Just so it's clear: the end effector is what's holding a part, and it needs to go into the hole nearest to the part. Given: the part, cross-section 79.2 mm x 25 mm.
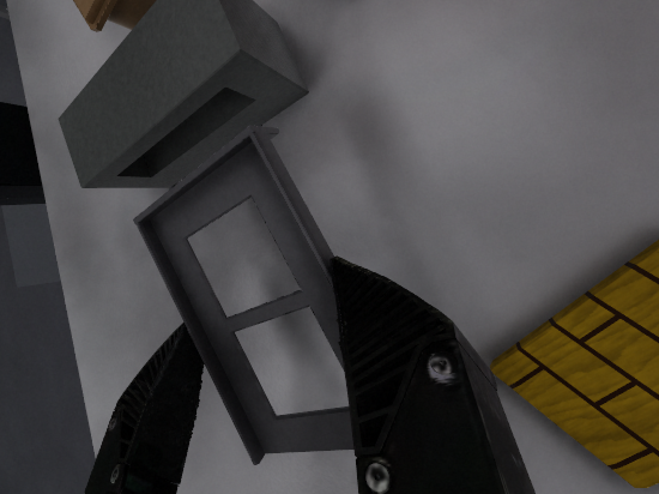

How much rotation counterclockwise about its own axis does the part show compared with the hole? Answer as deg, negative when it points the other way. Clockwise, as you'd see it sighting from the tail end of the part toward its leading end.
1
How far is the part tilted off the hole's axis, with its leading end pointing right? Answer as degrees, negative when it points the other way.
-6
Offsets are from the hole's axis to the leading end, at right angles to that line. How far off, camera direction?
14.4 mm too close to the camera.
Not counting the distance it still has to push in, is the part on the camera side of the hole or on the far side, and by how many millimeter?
On the camera side, 14.4 mm.
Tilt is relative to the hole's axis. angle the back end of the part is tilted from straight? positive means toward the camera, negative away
-2°
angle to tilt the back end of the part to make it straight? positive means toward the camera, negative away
+2°
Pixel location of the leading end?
(199, 177)
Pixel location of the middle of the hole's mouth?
(181, 140)
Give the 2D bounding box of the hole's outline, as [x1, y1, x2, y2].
[116, 86, 256, 177]
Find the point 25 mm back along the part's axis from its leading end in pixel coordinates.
(223, 224)
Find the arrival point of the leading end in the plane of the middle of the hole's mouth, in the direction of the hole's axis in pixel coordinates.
(179, 127)
